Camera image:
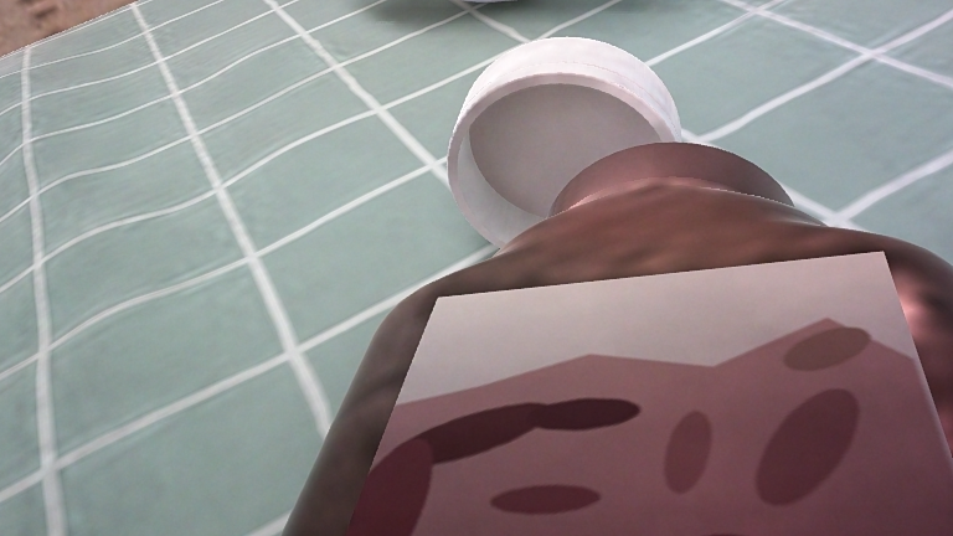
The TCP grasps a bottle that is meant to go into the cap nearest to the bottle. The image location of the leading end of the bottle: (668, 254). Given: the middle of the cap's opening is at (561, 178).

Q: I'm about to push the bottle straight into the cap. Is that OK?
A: No. Tilt the bottle's back end 6 degrees away from the viewer, pivoting on its leading end. Move the bottle 17 mm to the left and 7 mm away from the viewer. Then guide it straight in.
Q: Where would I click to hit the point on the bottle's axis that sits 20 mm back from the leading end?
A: (667, 345)
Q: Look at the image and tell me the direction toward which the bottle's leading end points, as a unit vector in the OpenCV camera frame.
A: [0.19, -0.57, 0.80]
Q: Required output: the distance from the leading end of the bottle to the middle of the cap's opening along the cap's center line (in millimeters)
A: 26 mm
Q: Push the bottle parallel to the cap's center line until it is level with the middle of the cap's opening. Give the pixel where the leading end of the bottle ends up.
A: (668, 151)
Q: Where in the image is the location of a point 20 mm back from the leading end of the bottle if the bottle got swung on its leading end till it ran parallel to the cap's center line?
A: (667, 358)
